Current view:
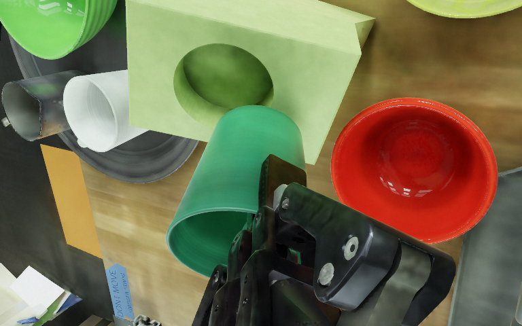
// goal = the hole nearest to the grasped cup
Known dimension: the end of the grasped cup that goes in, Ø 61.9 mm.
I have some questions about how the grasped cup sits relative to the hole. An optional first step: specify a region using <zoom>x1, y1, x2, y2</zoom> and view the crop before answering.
<zoom>150, 0, 460, 310</zoom>
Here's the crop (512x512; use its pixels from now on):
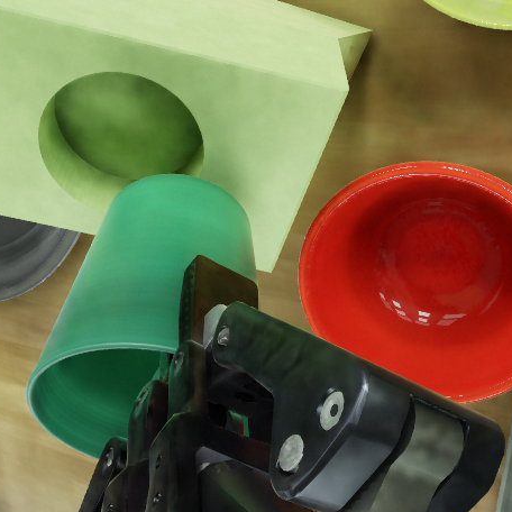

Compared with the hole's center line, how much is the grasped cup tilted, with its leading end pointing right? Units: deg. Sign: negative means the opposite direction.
0

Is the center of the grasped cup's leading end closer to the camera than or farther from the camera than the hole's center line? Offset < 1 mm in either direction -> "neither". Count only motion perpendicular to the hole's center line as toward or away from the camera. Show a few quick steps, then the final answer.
Leading end at (178, 227), hole at (120, 150)
Gap along the axis ≈ 11.9 mm
Pushed straight in, it lands at (181, 208)
Its miss has a component of 44.4 px farther from the camera
Scale that way ≈ 2.11 px/mm
Offset = 44.4 / 2.11 = 21.0 mm
=> farther

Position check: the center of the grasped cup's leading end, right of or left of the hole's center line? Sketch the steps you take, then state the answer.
Leading end at (178, 227), hole at (120, 150)
Gap along the axis ≈ 11.9 mm
Pushed straight in, it lands at (181, 208)
Its miss has a component of 70.6 px right
Scale that way ≈ 2.58 px/mm
Offset = 70.6 / 2.58 = 27.4 mm
=> right

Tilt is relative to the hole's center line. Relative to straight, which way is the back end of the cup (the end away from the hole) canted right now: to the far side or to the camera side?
Far side

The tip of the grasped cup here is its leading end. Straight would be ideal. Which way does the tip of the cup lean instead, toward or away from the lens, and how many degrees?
Toward the lens, 5°
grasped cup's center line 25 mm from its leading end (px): (171, 275)
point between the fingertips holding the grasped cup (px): (209, 285)
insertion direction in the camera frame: [0.08, -0.68, 0.73]
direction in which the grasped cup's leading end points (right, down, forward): [0.10, -0.74, 0.66]
